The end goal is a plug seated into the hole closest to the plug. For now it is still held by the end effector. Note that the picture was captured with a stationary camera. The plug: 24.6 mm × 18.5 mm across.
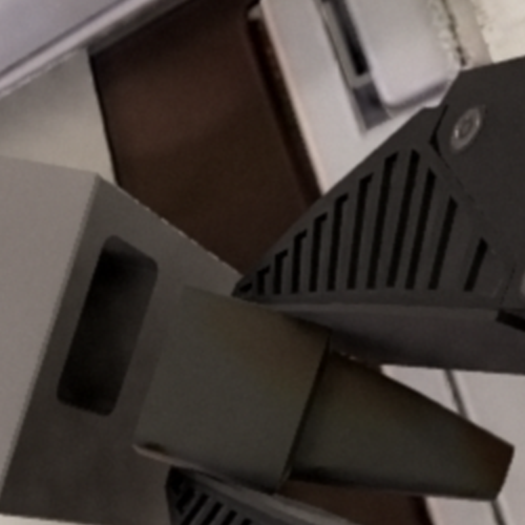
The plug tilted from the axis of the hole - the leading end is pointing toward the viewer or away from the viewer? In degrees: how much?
Toward, 19 degrees
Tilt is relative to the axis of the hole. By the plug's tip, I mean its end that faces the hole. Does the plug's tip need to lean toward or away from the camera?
It needs to lean away from the camera.
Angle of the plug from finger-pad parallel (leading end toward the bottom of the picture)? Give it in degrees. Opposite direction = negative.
1
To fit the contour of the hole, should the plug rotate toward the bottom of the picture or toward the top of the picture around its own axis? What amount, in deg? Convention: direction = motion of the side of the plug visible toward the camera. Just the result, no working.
Down, 5 degrees
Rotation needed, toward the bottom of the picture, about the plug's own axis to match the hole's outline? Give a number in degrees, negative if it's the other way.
5
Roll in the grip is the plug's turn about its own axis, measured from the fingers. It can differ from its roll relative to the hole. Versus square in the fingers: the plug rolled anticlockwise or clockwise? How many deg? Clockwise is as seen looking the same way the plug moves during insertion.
Clockwise, 5 degrees
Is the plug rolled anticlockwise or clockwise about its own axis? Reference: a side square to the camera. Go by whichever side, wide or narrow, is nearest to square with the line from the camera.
Clockwise
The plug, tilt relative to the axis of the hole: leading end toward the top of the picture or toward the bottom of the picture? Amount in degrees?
Up, 1 degree
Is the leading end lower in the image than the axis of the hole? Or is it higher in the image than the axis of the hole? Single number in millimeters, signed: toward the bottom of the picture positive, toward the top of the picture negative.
4.0
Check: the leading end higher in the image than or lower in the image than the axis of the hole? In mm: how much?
Lower, 4.0 mm
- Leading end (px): (162, 372)
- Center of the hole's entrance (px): (109, 330)
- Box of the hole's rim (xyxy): [52, 229, 162, 419]
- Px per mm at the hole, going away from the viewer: 3.1
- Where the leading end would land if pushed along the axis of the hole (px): (100, 354)
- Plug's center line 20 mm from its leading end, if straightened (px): (287, 407)
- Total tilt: 19 degrees
